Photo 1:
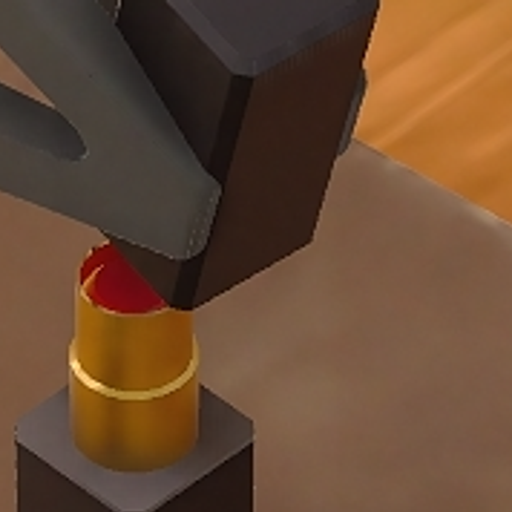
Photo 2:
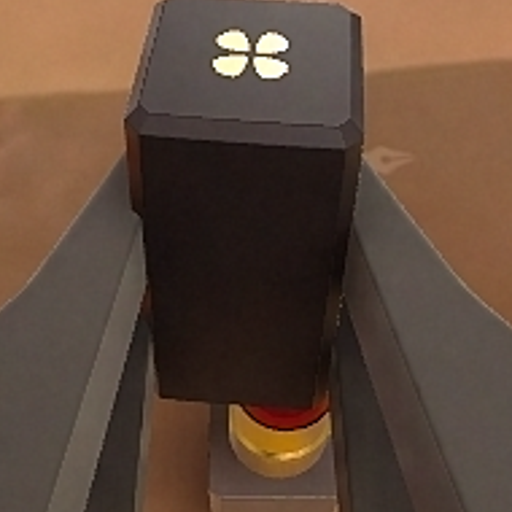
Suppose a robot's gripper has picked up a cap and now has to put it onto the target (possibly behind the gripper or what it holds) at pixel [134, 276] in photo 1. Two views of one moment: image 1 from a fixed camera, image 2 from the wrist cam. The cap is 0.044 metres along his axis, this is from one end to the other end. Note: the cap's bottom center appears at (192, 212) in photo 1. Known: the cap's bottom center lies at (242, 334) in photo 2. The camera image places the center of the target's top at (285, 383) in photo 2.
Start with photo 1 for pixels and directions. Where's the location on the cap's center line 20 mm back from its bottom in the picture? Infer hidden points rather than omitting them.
(222, 103)
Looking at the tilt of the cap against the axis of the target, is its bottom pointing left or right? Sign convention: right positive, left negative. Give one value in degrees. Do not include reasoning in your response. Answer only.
-8.9
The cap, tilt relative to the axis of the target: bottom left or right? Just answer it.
left
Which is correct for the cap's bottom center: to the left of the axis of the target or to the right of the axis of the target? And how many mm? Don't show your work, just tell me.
6 mm right
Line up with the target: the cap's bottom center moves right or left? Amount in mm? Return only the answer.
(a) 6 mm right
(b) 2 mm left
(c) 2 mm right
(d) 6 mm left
d
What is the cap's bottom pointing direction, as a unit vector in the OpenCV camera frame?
[-0.13, 0.55, 0.82]
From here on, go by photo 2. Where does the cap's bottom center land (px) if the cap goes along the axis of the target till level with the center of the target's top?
(242, 358)
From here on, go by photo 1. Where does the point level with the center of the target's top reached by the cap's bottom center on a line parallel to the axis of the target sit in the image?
(192, 268)
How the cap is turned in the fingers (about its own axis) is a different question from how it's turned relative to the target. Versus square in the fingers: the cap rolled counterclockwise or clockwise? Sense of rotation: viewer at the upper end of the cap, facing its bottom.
clockwise
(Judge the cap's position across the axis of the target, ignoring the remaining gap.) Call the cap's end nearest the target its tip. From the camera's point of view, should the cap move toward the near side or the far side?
Toward the near side.
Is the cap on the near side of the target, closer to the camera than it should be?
No
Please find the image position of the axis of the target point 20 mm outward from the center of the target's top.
(133, 143)
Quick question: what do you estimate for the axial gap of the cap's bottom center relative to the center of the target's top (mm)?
9
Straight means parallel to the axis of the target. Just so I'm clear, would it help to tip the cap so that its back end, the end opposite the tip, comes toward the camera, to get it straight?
No
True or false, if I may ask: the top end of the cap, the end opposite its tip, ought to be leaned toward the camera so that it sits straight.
False
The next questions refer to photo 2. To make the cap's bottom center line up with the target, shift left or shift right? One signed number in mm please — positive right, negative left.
6
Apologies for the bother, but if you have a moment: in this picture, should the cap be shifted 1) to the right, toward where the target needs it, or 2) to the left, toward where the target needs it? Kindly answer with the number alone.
1
